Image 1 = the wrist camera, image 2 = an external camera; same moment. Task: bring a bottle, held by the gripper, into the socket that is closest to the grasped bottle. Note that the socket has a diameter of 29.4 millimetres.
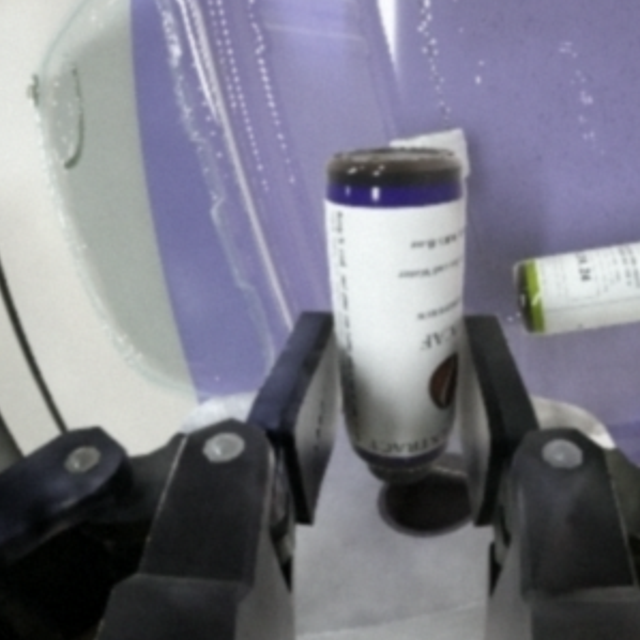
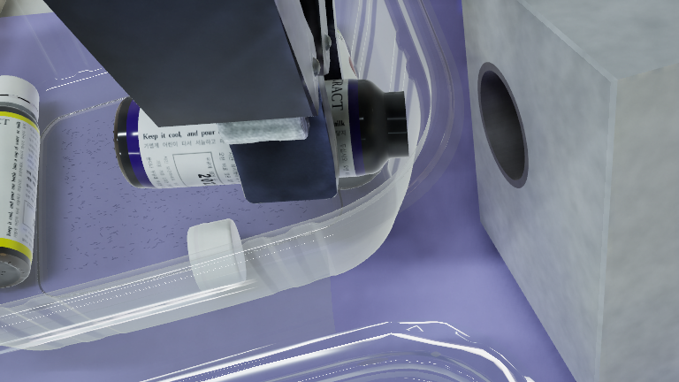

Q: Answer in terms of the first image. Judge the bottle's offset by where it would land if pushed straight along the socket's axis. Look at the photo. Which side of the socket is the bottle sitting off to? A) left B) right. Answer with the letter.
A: A
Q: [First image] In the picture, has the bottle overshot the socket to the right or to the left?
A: It has overshot to the left.
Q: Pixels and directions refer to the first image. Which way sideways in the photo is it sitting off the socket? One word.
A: left
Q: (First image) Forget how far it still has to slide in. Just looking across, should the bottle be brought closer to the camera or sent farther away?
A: farther away
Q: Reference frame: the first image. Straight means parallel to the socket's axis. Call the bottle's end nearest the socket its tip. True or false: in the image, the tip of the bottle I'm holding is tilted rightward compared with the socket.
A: False
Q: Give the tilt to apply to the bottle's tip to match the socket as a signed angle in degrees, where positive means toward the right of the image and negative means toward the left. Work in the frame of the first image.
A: +13°
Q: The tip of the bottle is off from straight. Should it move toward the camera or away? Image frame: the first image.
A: toward
